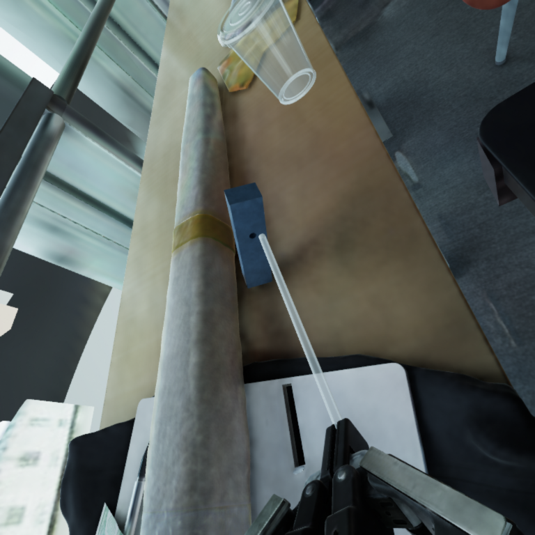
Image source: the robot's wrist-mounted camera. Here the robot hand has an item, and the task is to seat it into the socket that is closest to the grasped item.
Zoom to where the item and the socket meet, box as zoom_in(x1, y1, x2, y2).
zoom_in(210, 180, 310, 280)
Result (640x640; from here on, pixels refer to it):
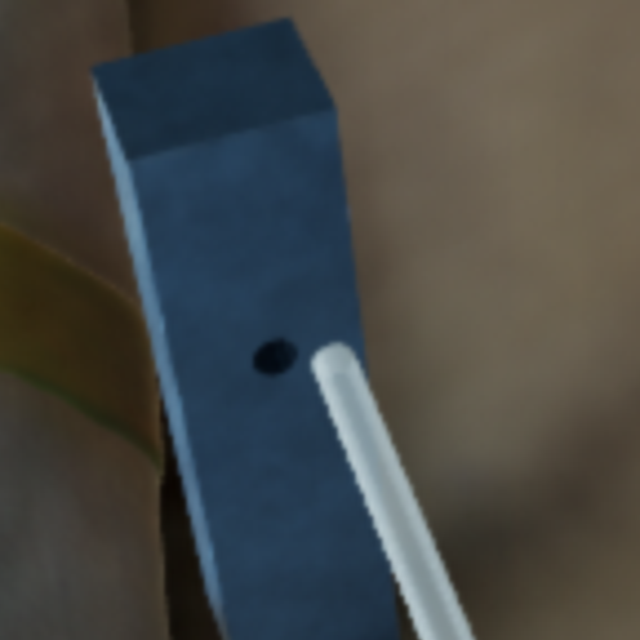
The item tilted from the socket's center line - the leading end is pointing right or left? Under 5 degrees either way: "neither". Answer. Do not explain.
neither
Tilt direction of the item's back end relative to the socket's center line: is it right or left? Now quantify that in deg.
left, 1 degree
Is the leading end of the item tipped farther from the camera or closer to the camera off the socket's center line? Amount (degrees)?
closer, 1 degree
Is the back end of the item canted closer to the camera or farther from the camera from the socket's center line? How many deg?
farther, 1 degree
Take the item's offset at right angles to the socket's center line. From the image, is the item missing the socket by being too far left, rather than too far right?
No
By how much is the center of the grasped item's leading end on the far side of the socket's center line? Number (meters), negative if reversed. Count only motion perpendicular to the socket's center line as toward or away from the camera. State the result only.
-0.0036
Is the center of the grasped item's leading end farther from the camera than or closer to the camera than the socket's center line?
closer
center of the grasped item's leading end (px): (333, 360)
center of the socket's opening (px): (275, 357)
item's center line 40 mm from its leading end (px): (417, 566)
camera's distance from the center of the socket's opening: 29.8 cm
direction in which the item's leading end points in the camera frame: [-0.28, -0.71, 0.65]
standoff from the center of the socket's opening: 0.0090 m
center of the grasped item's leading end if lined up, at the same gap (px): (292, 398)
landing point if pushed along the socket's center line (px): (315, 319)
